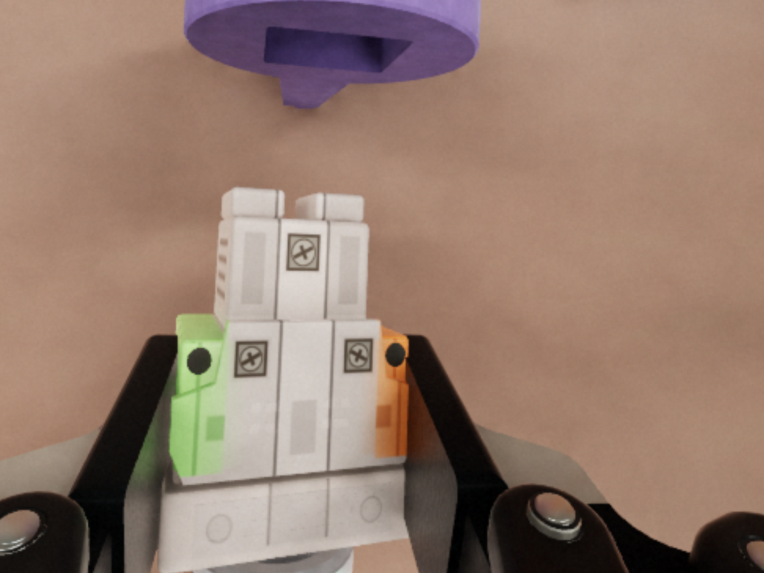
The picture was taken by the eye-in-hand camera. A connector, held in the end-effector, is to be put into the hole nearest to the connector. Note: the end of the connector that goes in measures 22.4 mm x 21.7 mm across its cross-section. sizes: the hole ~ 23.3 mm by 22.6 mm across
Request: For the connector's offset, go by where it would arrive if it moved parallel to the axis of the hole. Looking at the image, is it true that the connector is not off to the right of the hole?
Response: Yes

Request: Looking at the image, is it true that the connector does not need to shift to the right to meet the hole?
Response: No

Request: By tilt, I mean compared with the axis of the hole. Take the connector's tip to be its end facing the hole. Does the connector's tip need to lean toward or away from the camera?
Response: It needs to lean toward the camera.

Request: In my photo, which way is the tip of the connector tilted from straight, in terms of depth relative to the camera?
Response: Away from the camera

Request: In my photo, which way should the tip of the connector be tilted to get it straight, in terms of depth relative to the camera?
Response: Toward the camera
